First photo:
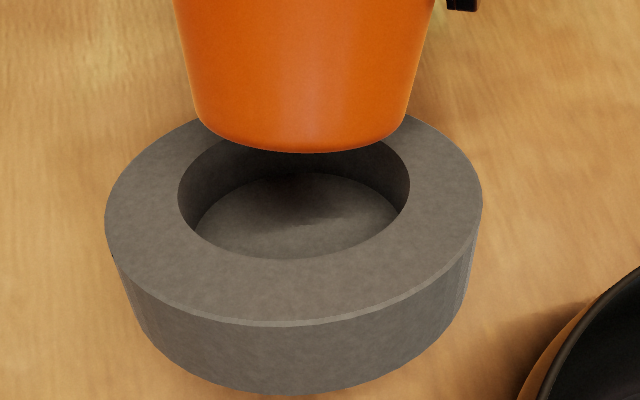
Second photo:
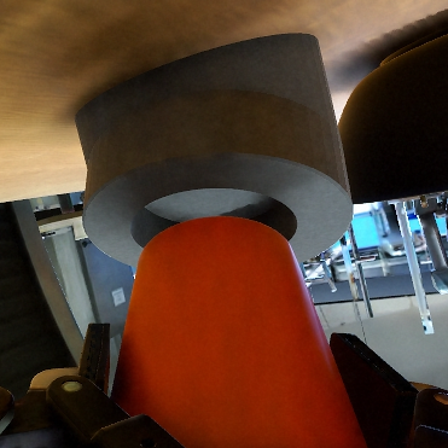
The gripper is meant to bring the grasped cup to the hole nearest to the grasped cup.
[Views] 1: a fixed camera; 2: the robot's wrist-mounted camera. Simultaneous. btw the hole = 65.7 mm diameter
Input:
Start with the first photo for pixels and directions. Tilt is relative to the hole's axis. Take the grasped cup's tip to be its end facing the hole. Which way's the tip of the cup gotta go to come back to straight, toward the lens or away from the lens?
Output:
Away
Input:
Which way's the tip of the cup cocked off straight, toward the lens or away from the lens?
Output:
Toward
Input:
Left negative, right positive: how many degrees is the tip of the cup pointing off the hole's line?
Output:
-5°
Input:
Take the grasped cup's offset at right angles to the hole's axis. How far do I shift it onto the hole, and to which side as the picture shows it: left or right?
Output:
3.1 mm to the left
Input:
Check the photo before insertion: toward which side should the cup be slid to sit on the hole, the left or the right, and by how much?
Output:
The left, 3.1 mm
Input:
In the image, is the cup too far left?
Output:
No
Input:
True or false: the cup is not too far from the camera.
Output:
False
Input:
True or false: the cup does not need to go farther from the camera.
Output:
True
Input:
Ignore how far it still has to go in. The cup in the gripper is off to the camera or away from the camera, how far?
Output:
Away from the camera, 7.1 mm.
